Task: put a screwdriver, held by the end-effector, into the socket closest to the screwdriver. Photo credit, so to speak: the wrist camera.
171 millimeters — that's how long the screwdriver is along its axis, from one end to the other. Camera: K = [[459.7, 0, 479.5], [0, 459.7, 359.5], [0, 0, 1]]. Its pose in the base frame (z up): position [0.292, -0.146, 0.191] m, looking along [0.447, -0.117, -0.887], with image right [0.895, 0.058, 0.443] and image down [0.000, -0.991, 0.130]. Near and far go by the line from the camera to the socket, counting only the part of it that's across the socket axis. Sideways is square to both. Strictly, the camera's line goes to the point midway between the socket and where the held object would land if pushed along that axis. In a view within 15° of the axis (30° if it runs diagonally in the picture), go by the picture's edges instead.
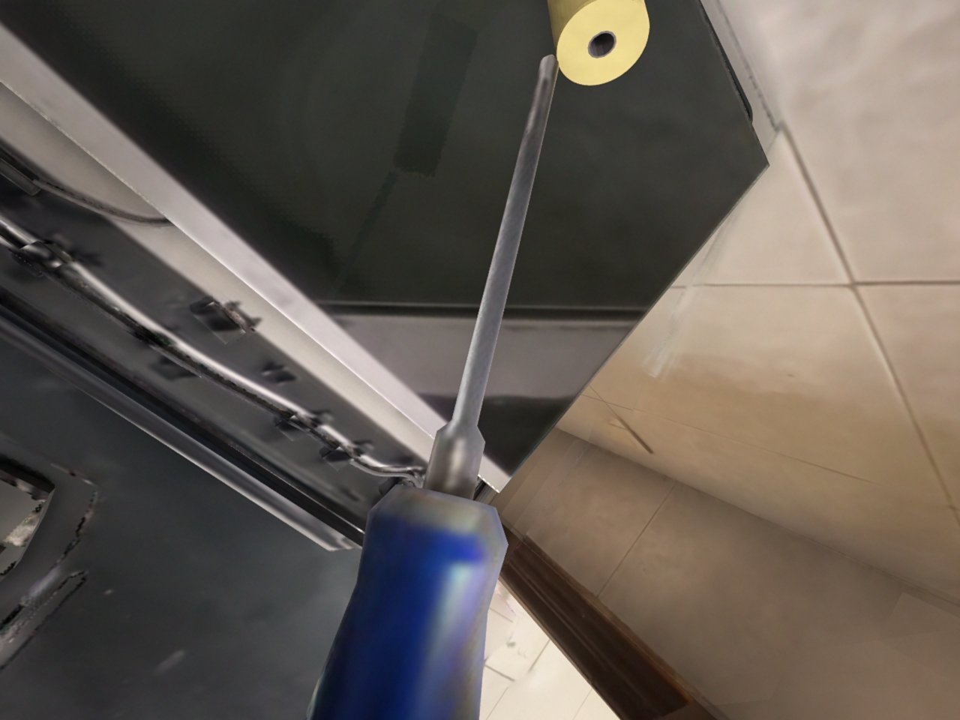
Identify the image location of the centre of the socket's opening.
(601, 44)

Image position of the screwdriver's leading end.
(551, 54)

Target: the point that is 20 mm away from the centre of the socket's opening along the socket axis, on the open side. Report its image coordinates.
(617, 123)

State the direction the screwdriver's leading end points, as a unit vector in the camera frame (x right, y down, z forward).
[0.20, -0.92, 0.34]

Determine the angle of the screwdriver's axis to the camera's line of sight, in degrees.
36

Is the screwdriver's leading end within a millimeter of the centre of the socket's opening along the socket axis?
yes

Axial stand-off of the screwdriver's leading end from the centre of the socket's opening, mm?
0.8 mm

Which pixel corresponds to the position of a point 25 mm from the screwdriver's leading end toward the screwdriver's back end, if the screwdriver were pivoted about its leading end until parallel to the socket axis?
(566, 154)

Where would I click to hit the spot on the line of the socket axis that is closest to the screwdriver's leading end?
(602, 47)

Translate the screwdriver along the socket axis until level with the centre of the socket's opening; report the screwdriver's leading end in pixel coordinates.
(551, 51)

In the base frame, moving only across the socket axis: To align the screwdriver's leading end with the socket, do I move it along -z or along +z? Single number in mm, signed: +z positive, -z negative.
4.9

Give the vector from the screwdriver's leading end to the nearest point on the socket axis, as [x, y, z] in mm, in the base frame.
[8.4, 1.5, 4.9]

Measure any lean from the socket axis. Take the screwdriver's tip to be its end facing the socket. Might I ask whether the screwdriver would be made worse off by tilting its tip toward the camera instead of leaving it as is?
No

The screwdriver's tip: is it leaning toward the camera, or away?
away

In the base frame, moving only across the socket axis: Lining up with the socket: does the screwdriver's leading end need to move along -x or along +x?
+x

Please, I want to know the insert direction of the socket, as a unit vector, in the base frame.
[0.10, 0.89, -0.44]

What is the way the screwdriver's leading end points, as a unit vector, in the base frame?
[0.34, 0.88, -0.33]

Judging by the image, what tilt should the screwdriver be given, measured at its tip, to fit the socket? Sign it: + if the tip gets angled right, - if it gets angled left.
-14°
